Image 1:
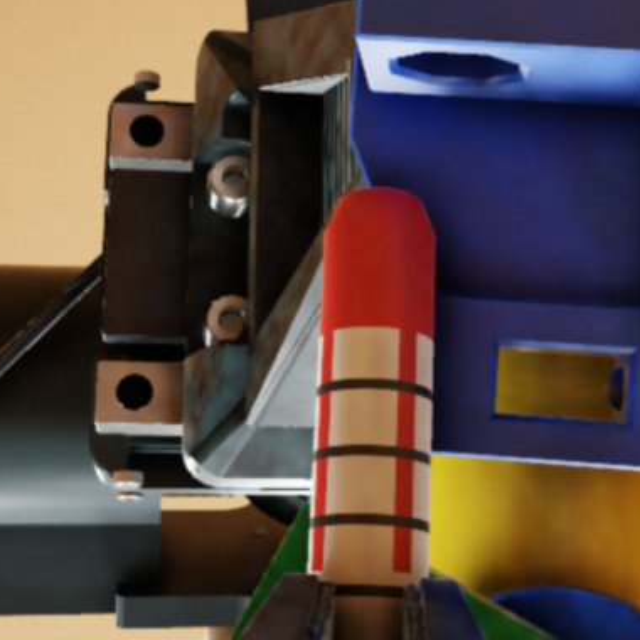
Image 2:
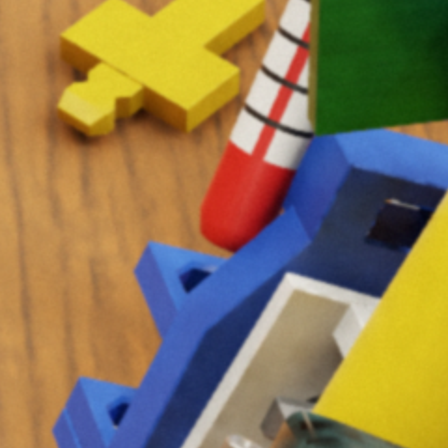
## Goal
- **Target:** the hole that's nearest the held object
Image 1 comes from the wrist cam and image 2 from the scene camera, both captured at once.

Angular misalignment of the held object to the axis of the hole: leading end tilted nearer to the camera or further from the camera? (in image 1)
Further

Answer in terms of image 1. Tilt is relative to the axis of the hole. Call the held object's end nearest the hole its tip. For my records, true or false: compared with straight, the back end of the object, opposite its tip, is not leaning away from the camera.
True

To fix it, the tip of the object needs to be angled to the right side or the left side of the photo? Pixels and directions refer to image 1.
It needs to be angled to the right side.

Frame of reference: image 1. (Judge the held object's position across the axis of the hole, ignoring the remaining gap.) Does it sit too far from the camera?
Yes.

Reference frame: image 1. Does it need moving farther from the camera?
No.

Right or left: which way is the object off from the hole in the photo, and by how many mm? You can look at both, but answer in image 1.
Left, 5.6 mm

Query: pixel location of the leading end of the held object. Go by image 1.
(381, 200)

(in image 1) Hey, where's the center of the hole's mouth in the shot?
(458, 69)

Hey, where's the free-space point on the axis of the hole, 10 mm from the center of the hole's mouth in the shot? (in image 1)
(451, 195)

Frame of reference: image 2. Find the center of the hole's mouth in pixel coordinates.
(219, 290)

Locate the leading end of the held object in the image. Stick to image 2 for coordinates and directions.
(225, 243)

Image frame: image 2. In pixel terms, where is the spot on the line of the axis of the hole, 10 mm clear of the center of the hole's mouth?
(255, 225)

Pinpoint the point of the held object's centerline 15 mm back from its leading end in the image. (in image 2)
(275, 129)

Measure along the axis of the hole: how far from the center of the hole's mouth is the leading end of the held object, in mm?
9.8 mm

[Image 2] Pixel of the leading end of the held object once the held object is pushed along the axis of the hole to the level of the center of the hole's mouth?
(189, 308)

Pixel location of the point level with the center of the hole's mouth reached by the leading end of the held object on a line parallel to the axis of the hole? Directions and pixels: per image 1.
(387, 82)

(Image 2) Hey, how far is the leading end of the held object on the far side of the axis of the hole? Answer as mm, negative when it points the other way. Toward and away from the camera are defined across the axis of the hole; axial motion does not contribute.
-7.9

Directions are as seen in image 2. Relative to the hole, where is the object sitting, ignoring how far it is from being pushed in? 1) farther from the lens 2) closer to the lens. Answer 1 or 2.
2
